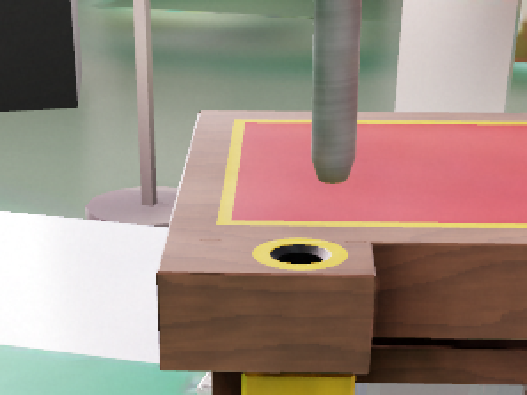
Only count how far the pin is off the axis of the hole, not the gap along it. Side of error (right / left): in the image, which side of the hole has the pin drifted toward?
Right
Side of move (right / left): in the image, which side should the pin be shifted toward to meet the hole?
Left
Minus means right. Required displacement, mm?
4.0 mm
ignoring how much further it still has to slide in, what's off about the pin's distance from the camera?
it's too far
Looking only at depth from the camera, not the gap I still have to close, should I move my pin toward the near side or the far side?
Toward the near side.
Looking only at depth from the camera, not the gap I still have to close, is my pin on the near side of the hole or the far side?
It's on the far side.
